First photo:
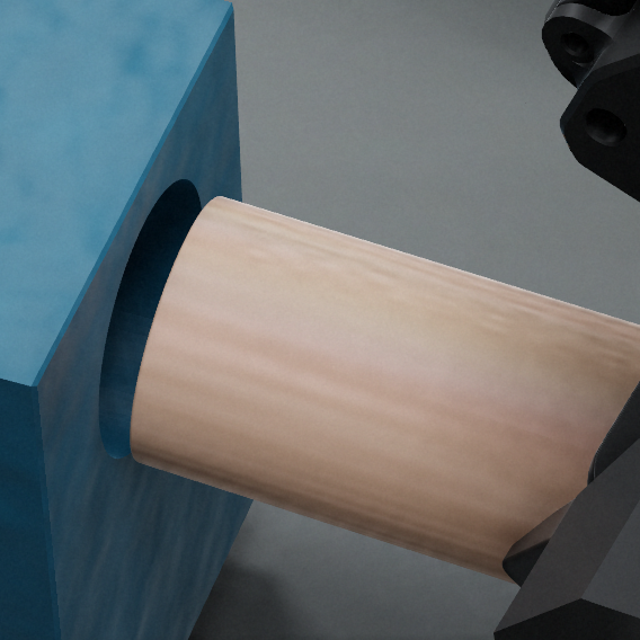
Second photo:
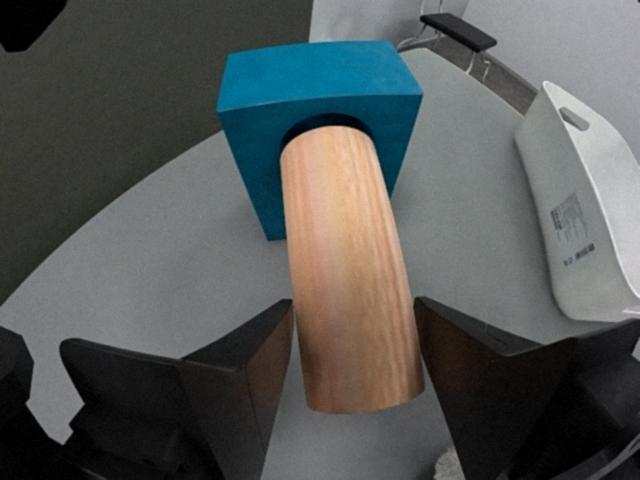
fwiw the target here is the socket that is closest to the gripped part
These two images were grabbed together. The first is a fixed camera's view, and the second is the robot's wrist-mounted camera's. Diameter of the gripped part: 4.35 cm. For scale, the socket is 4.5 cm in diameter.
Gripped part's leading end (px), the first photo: (178, 328)
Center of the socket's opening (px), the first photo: (151, 319)
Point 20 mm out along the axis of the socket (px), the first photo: (272, 350)
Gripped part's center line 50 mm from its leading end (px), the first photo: (483, 424)
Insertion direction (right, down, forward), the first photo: [-0.93, -0.23, 0.29]
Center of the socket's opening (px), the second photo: (327, 150)
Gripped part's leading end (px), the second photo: (327, 157)
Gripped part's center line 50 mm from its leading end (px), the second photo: (346, 263)
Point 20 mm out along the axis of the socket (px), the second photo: (333, 183)
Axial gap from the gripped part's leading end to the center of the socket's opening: 5 mm
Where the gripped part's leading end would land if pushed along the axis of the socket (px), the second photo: (326, 150)
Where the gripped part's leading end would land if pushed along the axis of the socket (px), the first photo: (151, 321)
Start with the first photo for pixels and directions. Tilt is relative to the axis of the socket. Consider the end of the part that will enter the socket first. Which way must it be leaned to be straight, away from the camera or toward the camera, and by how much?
Away from the camera, 4°
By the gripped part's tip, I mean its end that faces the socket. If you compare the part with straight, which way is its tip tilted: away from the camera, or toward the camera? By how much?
Toward the camera, 4 degrees
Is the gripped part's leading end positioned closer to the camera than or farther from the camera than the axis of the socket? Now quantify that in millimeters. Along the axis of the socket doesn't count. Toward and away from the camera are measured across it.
0 mm
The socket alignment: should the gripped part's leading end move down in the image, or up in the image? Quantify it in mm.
0 mm
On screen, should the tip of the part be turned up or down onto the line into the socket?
down
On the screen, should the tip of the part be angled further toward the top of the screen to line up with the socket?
No
